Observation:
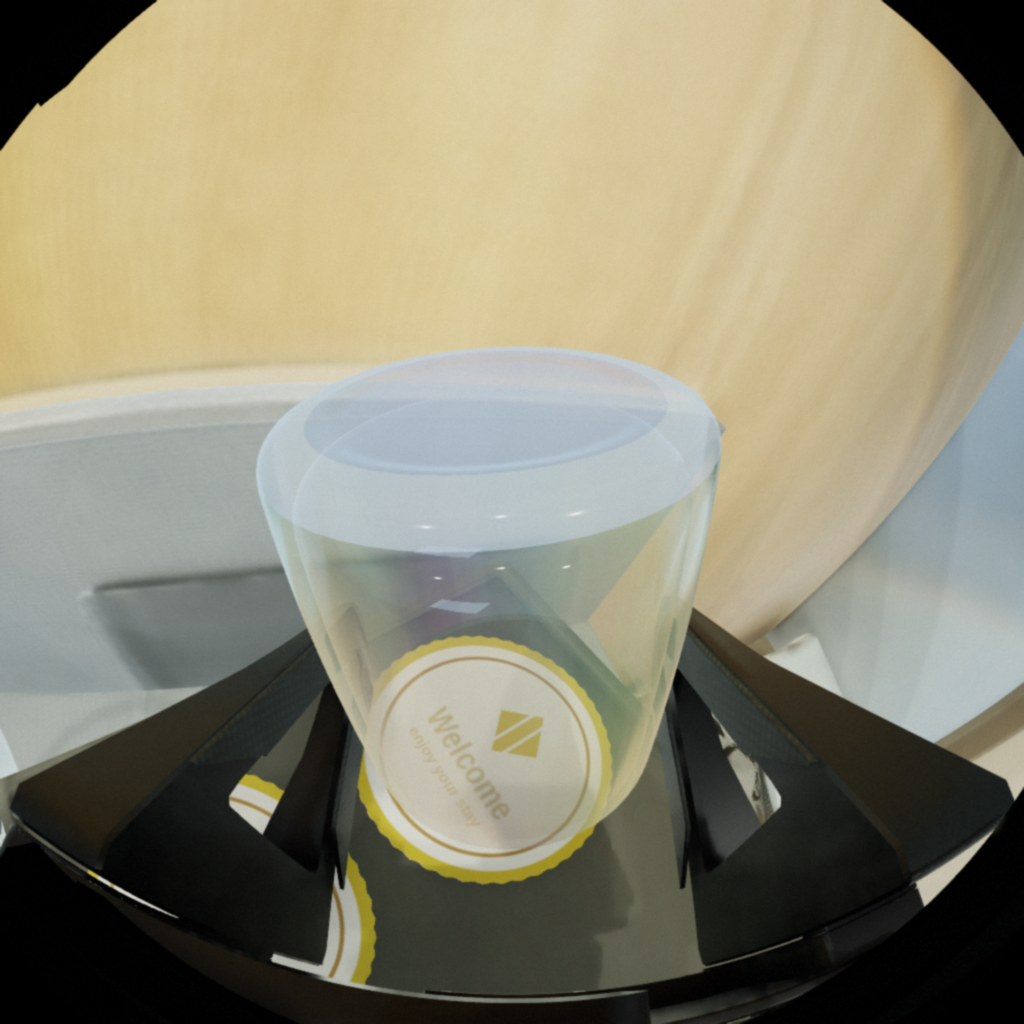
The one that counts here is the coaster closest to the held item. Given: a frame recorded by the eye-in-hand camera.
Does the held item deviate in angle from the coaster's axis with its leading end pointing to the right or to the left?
right
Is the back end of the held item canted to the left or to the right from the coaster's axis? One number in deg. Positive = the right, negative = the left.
-19
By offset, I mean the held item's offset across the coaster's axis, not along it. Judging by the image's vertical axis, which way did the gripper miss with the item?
Up
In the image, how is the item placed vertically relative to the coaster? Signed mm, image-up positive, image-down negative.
+3 mm
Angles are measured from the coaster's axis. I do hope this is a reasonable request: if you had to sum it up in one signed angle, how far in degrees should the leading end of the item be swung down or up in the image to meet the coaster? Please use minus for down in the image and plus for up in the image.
+11°
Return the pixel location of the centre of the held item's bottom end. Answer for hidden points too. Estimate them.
[510, 713]
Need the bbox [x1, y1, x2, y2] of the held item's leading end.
[371, 614, 653, 849]
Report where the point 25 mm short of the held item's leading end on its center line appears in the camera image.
[504, 651]
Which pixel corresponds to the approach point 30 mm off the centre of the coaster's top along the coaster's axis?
[520, 718]
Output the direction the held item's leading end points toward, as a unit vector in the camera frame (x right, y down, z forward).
[0.04, 0.84, 0.54]
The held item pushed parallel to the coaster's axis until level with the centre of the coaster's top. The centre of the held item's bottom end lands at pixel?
[486, 740]
